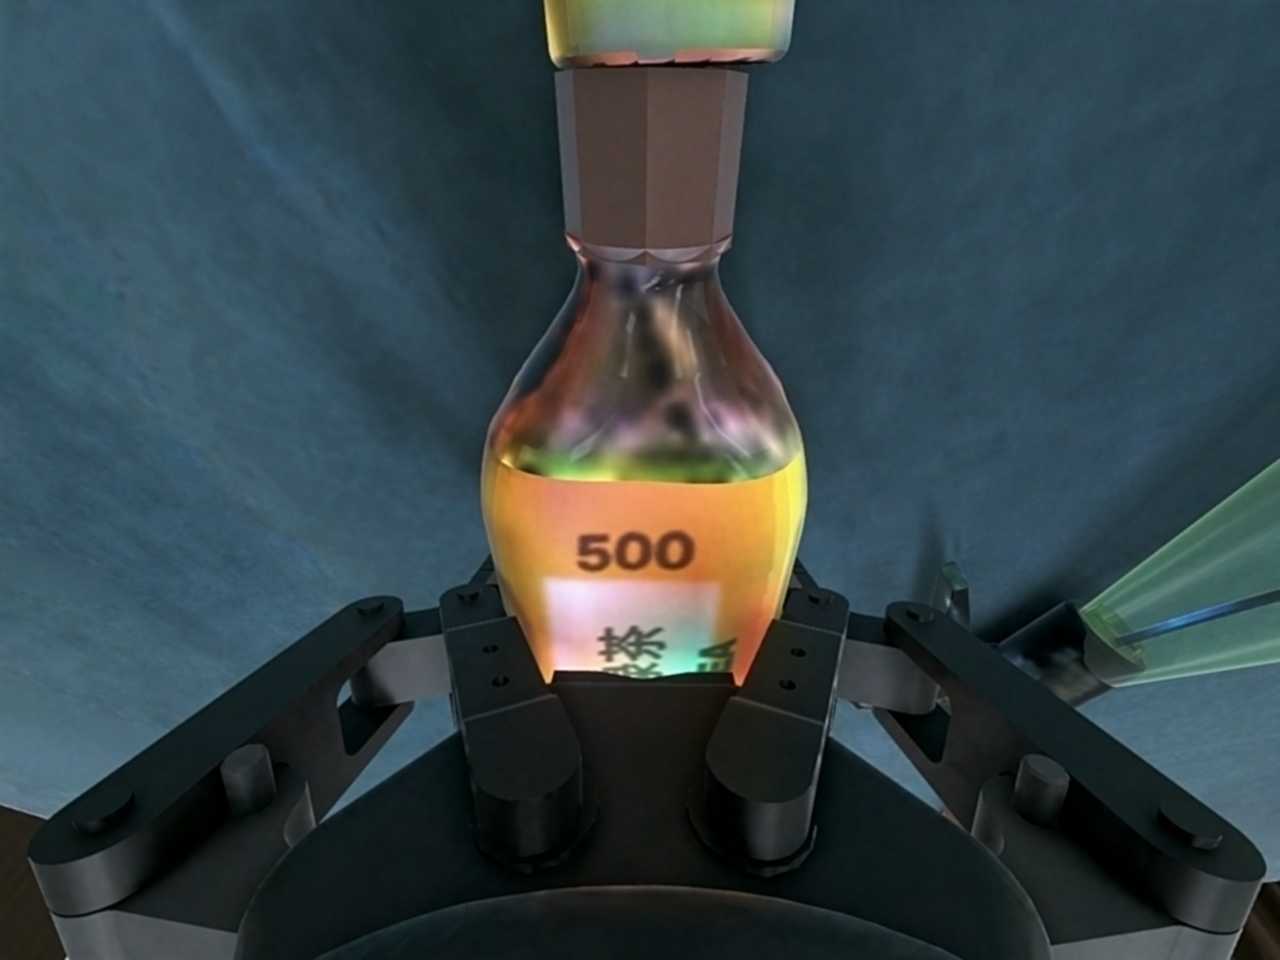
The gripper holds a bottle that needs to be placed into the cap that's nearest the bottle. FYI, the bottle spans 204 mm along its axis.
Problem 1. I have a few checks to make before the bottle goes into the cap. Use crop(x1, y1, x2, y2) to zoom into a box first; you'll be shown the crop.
crop(410, 0, 1050, 640)
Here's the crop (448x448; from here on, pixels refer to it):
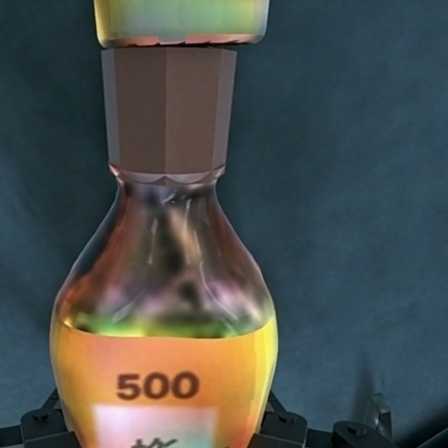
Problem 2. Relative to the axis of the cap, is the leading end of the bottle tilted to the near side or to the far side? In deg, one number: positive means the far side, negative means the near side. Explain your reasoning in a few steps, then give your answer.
If it were straight, the bottle would be seen about 89° from end-on
It's seen about 88° from end-on
Its back end leans 89 - 88 = 1° to the near side, so its leading end points to the far side
Answer: +1
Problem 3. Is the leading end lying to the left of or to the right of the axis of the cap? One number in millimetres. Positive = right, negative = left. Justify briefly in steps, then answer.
Leading end at [168, 51], cap at [180, 46]
Gap along the axis ≈ 0.7 mm
Pushed straight in, it lands at [168, 46]
Its miss has a component of 12.3 px left
Scale that way ≈ 4.93 px/mm
Offset = 12.3 / 4.93 = 2.5 mm
Answer: -2.5
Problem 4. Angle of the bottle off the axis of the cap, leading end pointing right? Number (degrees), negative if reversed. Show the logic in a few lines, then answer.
Leading end at [168, 51]
50 mm back along its center line: [165, 273]
If it were straight, that would be at [171, 272]
The difference has a component of 5.9 px left
At about 3.49 px/mm, that's 5.9 / 3.49 = 1.7 mm
Its back end leans asin(1.7 / 50) = 2° that way, so its leading end points right
Answer: +2
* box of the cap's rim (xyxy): [109, 41, 253, 49]
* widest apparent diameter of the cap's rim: 145 px
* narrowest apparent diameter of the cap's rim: 6 px
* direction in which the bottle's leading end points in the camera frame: [0.01, -0.81, -0.59]
